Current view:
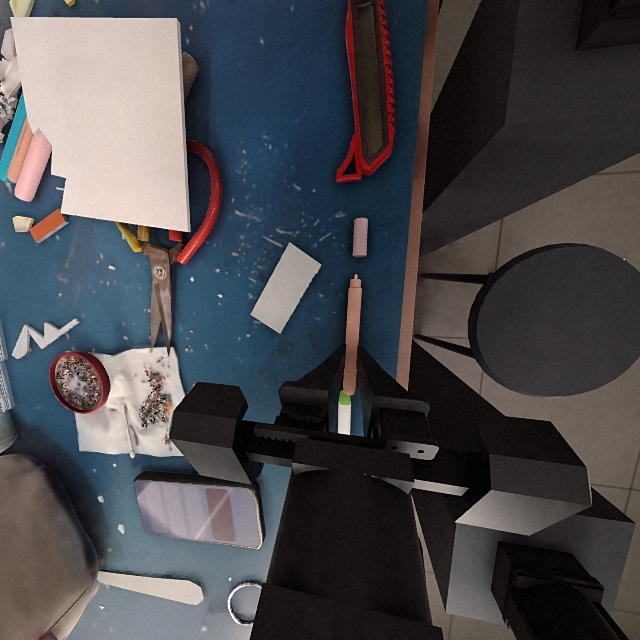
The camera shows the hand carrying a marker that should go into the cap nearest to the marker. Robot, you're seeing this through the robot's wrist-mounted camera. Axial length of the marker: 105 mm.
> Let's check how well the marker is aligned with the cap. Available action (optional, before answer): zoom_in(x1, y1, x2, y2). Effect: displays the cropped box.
zoom_in(300, 240, 400, 340)
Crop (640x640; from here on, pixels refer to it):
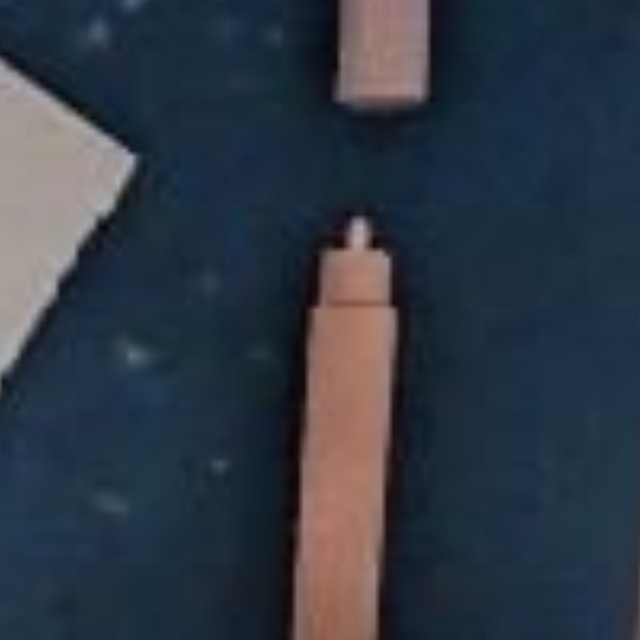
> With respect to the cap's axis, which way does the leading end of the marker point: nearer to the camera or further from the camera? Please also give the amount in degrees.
further, 7 degrees
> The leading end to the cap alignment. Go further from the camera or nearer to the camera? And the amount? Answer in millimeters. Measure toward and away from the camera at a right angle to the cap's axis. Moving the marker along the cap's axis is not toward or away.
Unclear from this view: probably between 14.0 mm nearer and 9.0 mm further. A closer look or another angle would help.
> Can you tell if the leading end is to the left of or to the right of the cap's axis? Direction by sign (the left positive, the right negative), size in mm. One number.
+2.2
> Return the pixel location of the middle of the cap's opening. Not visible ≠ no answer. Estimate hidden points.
[380, 103]
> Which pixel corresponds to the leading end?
[359, 219]
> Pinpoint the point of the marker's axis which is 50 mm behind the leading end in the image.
[336, 588]
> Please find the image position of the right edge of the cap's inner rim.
[418, 103]
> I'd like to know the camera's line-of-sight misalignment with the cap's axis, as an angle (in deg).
81 degrees
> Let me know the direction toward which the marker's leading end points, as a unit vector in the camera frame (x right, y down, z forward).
[0.05, -1.00, -0.04]
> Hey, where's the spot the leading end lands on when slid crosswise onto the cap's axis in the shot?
[375, 218]
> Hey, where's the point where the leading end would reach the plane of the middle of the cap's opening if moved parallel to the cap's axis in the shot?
[363, 106]
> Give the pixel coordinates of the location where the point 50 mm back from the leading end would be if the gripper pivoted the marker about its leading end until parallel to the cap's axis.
[344, 583]
